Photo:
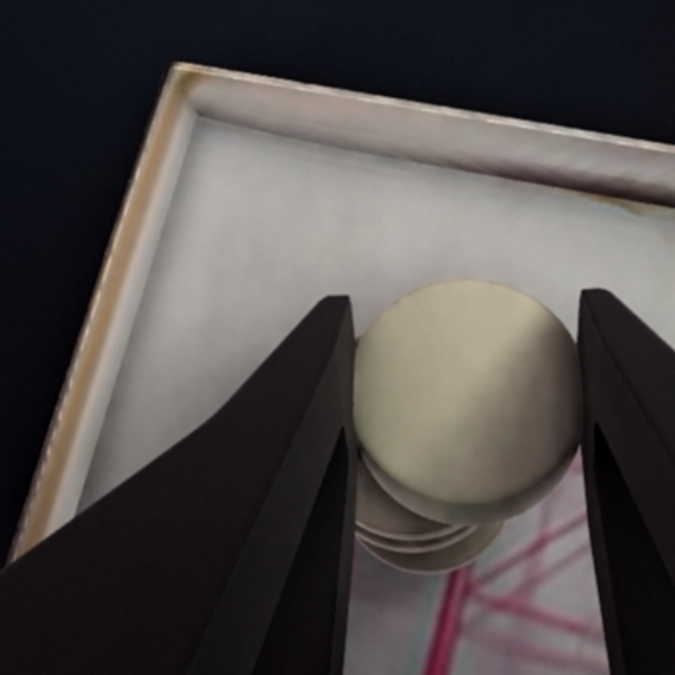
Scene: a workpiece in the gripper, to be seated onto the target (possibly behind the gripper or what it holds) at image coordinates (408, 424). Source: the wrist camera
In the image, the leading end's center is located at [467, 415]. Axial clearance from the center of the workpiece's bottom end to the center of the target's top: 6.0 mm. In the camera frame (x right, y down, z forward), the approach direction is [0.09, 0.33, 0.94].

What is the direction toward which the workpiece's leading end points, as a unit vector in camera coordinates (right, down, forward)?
[0.08, 0.48, 0.87]
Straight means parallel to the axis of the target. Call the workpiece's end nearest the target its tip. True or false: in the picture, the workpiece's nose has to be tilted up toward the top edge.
True
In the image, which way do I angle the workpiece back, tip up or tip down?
Tip up
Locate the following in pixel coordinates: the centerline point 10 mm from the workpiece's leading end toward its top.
[466, 384]
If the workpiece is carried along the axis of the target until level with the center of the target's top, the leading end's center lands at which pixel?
[467, 423]
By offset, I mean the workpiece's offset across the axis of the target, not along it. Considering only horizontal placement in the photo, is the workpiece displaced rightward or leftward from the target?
It's displaced rightward.
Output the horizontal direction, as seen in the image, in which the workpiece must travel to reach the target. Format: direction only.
left
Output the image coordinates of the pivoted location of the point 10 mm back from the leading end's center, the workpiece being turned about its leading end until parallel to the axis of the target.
[466, 399]
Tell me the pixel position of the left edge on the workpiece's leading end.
[355, 416]
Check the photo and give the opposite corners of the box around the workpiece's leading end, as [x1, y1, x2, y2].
[355, 313, 581, 528]
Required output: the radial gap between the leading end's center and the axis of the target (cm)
0.72 cm
